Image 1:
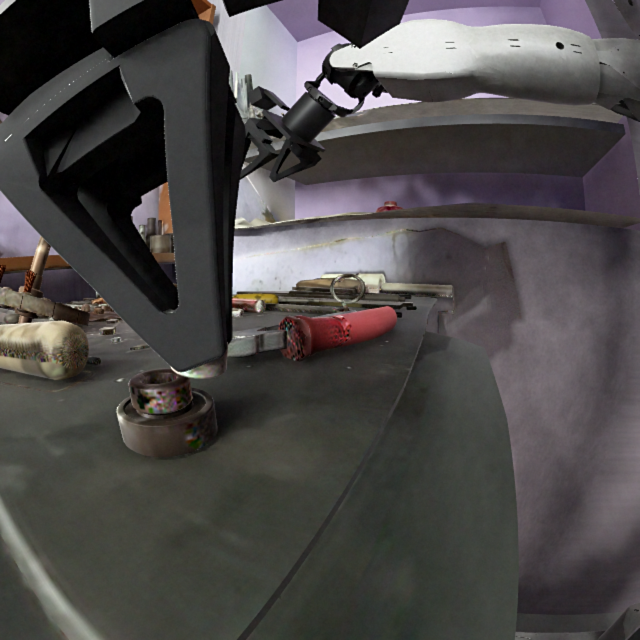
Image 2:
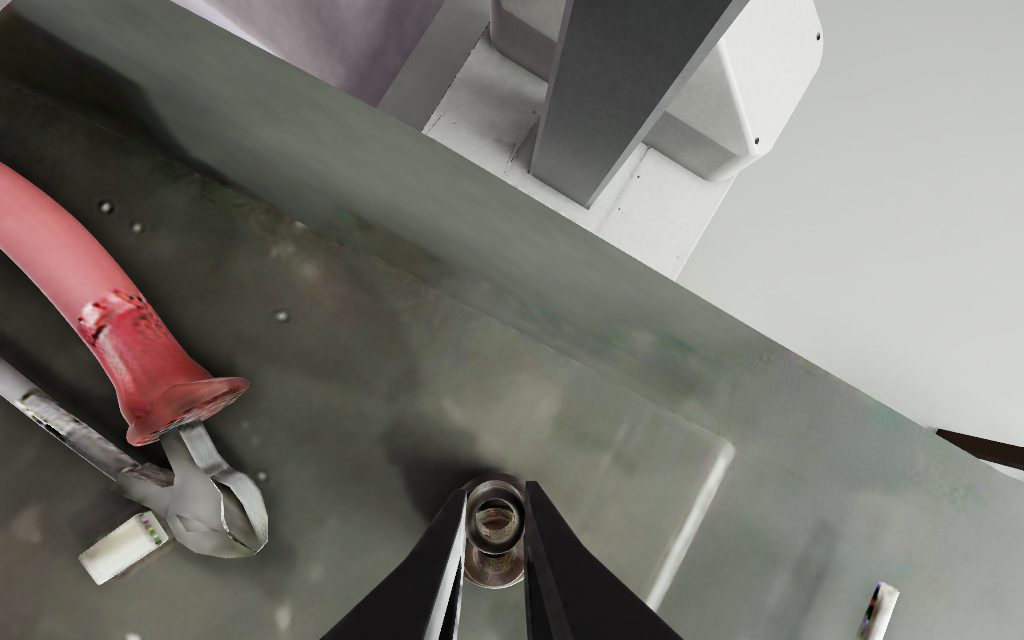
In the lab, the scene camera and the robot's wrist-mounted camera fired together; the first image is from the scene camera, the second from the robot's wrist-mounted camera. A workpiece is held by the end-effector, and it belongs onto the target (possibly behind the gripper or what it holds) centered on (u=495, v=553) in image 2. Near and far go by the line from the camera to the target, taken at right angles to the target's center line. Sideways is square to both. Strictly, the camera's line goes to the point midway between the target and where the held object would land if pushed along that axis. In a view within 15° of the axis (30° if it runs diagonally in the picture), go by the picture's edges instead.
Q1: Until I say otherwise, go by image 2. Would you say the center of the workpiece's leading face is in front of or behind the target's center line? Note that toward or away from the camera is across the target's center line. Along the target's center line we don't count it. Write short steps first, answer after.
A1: Image 2: leading end at (495, 510), target at (495, 553)
Image 1: leading end at (198, 369), target at (158, 377)
Let g be the gap along the axis, d the offset away from image 2's camera, and s the offset to the right in image 2
s ≈ 0.0 mm
In image 2 it looks -10.2 mm out along the axis: 0.47 g + 0.88 d = -10.2
In image 1 it looks 0.7 mm out along the axis: 0.95 g + 0.13 d - 0.27 s = 0.7
Solving: g = 2.5 mm, d = -12.9 mm
Final answer: In front
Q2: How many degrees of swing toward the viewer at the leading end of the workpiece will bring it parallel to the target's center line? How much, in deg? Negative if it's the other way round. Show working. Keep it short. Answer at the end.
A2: If it were straight, the workpiece would be seen about 23° from end-on
It's seen about 15° from end-on
Its rear end leans 23 - 15 = 8° toward the viewer, so its leading end points away from the viewer
Final answer: 8
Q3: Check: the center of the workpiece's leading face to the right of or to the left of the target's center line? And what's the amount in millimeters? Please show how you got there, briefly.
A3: Leading end at (495, 510), target at (495, 553)
Gap along the axis ≈ 2.5 mm
Pushed straight on, it lands at (495, 506)
Its miss has a component of 0.1 px to the left
Scale that way ≈ 3.64 px/mm
Offset = 0.1 / 3.64 = 0.0 mm
Final answer: 0.0 mm
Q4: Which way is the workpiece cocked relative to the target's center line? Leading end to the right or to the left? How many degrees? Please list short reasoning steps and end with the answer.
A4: Leading end at (495, 510)
10 mm back along its center line: (495, 522)
If it were straight, that would be at (495, 528)
The difference has a component of 0.1 px to the right
At about 4.08 px/mm, that's 0.1 / 4.08 = 0.0 mm
Its rear end leans asin(0.0 / 10) = 0° that way
Final answer: 0°
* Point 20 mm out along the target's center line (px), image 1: (151, 309)
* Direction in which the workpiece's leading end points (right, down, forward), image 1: [-0.14, 0.98, 0.15]
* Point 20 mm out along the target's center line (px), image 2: (495, 601)
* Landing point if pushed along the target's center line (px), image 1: (199, 378)
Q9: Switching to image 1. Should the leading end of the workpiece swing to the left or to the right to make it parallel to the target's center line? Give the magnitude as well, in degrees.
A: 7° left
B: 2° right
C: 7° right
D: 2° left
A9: C
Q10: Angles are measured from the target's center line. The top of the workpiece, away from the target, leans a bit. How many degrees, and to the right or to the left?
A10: 7° to the right
